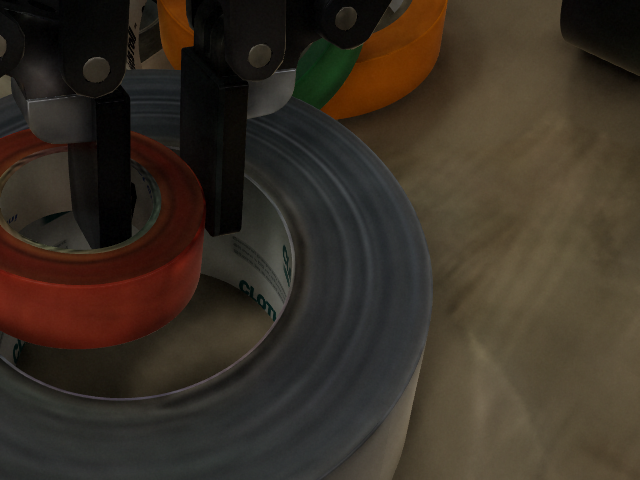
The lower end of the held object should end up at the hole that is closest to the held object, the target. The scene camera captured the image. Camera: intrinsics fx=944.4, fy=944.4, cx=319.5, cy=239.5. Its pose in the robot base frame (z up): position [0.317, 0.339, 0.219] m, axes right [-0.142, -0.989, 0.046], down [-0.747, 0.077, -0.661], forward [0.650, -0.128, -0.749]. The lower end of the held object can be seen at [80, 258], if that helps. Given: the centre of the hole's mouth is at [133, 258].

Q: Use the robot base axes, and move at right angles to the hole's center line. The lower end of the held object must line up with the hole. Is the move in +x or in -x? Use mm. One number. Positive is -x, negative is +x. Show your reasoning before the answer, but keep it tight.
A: Move right ≈ 11.6 mm, along [0.14, -0.99, 0.00]
Move away from the camera ≈ 2.3 mm, along [0.99, 0.14, 0.00]
x: 11.6 × 0.14 + 2.3 × 0.99 = 3.9 mm
Answer: -3.9
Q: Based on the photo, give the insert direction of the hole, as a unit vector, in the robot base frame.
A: [0.00, 0.00, -1.00]
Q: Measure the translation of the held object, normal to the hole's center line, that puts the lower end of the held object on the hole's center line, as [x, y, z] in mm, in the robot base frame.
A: [3.9, -11.2, 0.0]
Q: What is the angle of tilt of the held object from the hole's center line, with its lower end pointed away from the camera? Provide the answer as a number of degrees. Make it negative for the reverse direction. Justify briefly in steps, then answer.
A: If it were straight, the held object would be seen about 41° from end-on
It's seen about 45° from end-on
Its rear end leans 45 - 41 = 4° away from the camera, so its lower end points toward the camera
Answer: -4
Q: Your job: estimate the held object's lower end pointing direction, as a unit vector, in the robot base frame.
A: [-0.08, 0.14, -0.99]
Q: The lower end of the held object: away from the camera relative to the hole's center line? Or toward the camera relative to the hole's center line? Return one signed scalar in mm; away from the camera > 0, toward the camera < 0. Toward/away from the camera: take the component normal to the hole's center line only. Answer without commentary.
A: -2.3
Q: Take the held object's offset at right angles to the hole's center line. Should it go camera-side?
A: No.
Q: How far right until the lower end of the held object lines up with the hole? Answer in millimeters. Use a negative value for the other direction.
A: 11.6
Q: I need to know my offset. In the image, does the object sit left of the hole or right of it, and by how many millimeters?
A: Left of it, 11.6 mm
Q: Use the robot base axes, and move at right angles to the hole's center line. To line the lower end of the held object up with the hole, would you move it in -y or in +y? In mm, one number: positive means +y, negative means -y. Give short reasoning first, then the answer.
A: Move right ≈ 11.6 mm, along [0.14, -0.99, 0.00]
Move away from the camera ≈ 2.3 mm, along [0.99, 0.14, 0.00]
y: 11.6 × -0.99 + 2.3 × 0.14 = -11.2 mm
Answer: -11.2
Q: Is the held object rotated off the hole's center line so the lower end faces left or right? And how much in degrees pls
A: left, 9°
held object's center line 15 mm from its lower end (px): [80, 209]
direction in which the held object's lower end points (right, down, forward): [-0.17, 0.72, 0.67]
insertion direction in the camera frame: [-0.05, 0.66, 0.75]
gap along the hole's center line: 5.7 mm
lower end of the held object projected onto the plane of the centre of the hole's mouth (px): [84, 274]
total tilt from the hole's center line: 9°
